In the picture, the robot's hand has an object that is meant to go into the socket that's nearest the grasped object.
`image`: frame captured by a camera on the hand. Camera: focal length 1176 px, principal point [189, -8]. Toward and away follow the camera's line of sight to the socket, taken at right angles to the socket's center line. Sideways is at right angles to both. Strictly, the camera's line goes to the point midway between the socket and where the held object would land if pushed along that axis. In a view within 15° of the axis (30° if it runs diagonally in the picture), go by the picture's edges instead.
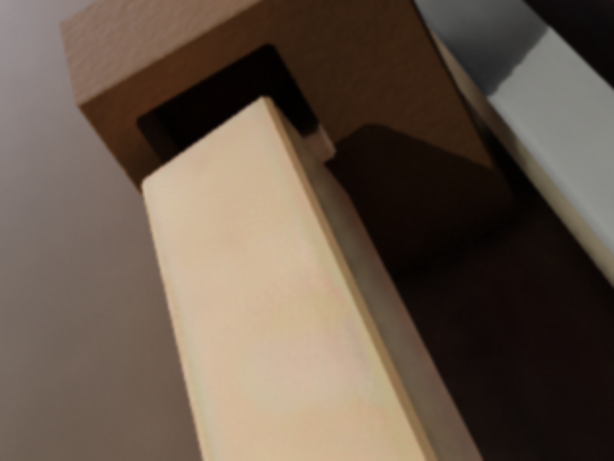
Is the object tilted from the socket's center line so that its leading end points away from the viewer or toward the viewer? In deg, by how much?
away, 2°
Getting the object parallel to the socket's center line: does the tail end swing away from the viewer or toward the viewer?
away
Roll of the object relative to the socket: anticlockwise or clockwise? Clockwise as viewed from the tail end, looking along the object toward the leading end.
anticlockwise
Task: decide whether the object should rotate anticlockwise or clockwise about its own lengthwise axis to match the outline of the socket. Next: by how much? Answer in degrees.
clockwise, 7°
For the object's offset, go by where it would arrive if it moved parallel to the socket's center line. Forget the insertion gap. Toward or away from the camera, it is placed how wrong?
Too far away from the camera
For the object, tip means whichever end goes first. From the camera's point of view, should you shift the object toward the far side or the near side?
The near side
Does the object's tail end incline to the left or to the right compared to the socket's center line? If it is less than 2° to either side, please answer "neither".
neither
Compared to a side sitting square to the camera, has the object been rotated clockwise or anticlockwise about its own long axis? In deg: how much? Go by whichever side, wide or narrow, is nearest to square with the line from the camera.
anticlockwise, 17°
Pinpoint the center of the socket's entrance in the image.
[238, 137]
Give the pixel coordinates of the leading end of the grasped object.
[245, 188]
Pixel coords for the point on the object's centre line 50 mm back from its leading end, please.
[302, 340]
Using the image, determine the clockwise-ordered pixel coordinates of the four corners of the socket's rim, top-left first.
[132, 120], [271, 40], [338, 154], [207, 228]
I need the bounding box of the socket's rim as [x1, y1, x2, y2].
[132, 40, 338, 228]
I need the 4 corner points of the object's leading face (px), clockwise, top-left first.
[138, 181], [265, 91], [349, 194], [227, 278]
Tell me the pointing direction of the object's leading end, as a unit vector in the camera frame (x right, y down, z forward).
[-0.16, -0.40, 0.90]
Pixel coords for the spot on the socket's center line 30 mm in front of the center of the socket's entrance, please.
[272, 216]
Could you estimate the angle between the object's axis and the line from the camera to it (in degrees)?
35°
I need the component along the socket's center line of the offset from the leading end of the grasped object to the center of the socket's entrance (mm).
9.5 mm
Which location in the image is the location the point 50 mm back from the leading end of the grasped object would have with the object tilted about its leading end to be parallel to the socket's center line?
[309, 344]
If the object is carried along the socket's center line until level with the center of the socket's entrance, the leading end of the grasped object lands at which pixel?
[235, 164]
